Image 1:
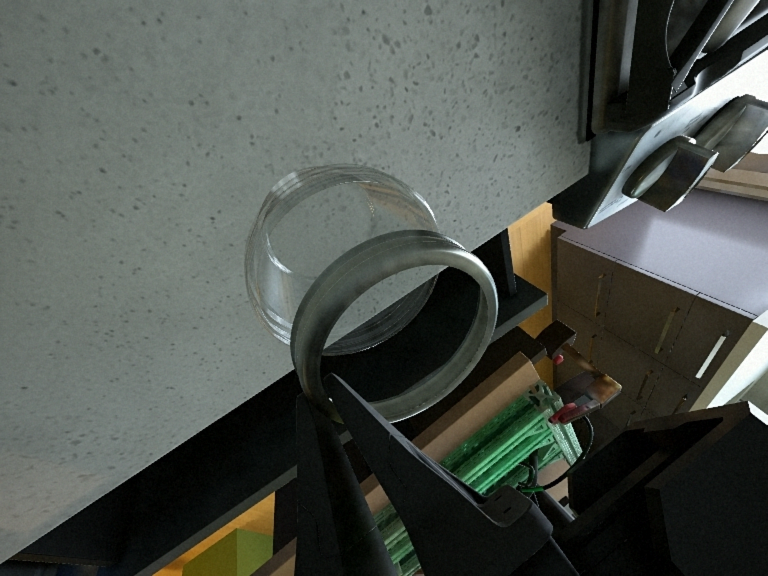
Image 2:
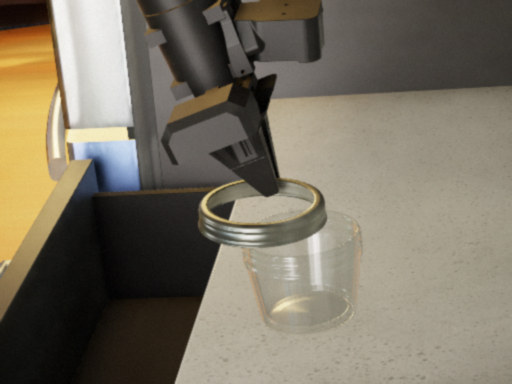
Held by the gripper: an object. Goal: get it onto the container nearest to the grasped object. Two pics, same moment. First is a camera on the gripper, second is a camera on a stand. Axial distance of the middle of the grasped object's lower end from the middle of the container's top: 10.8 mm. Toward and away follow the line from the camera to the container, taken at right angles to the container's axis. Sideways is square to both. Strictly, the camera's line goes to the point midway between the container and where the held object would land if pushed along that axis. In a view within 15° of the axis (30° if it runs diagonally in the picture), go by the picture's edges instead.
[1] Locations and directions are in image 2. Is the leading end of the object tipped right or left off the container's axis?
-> Left

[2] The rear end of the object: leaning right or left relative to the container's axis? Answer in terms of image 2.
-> Right

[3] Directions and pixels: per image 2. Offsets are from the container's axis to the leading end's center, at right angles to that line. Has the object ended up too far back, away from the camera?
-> Yes

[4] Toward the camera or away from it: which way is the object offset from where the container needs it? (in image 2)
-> Away

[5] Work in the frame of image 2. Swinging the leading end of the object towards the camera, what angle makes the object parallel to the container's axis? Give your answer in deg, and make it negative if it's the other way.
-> 1
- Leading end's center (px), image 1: x=396, y=328
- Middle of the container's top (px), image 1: x=358, y=279
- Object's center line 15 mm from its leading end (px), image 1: x=412, y=350
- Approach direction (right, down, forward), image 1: [-0.40, -0.49, 0.77]
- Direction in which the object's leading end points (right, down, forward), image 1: [-0.40, -0.46, 0.79]
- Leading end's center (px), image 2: x=262, y=221
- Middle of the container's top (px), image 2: x=300, y=232
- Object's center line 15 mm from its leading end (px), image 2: x=261, y=201
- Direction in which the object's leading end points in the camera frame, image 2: [0.07, 0.92, 0.39]
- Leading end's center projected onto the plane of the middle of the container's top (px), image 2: x=264, y=235
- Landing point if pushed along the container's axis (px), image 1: x=386, y=314

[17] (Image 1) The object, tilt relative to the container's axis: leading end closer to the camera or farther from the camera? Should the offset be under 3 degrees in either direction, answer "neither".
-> neither
